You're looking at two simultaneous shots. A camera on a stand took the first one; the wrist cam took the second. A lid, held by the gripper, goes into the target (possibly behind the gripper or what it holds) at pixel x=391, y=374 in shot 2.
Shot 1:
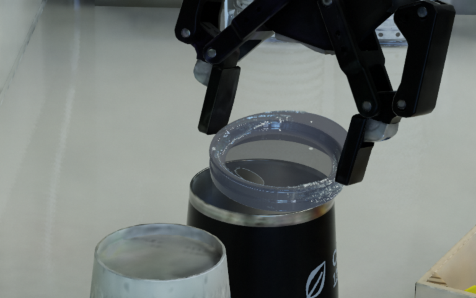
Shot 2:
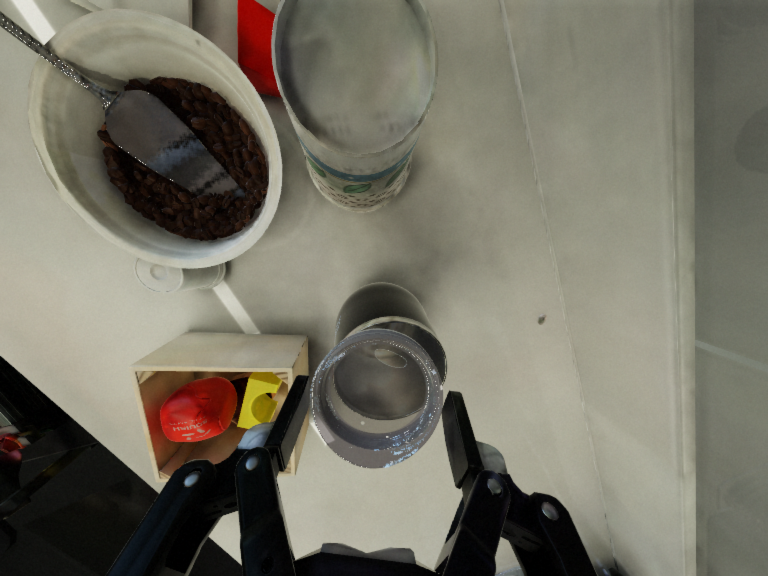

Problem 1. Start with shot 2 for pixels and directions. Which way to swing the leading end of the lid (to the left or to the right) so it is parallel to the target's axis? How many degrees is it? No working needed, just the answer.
4° left
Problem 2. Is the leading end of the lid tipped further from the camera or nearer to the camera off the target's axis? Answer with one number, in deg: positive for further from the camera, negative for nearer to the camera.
9
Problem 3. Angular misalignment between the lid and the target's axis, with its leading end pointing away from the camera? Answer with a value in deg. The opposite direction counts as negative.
9
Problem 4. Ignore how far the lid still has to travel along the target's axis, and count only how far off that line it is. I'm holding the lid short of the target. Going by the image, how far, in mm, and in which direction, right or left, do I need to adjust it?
10 mm, right
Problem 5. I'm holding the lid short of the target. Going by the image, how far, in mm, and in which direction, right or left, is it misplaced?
10 mm, left
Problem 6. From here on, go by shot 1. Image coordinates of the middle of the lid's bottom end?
(278, 174)
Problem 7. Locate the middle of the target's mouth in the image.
(261, 186)
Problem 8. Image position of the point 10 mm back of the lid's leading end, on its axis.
(279, 159)
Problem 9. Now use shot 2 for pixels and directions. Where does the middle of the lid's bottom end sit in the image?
(377, 383)
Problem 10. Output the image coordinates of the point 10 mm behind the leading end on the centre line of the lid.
(377, 392)
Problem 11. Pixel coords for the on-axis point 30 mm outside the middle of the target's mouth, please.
(397, 408)
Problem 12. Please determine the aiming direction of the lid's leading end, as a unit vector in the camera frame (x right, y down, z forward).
[0.00, -0.13, 0.99]
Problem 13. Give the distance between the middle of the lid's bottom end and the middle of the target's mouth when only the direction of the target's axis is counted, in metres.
0.009
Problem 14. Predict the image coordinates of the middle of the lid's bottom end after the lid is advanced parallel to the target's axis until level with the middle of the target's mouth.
(376, 374)
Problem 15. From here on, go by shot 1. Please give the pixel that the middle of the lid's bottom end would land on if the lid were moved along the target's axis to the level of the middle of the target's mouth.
(278, 189)
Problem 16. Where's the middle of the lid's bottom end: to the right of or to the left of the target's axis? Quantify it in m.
0.009 m right
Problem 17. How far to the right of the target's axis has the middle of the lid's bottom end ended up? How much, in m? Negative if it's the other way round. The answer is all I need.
0.009
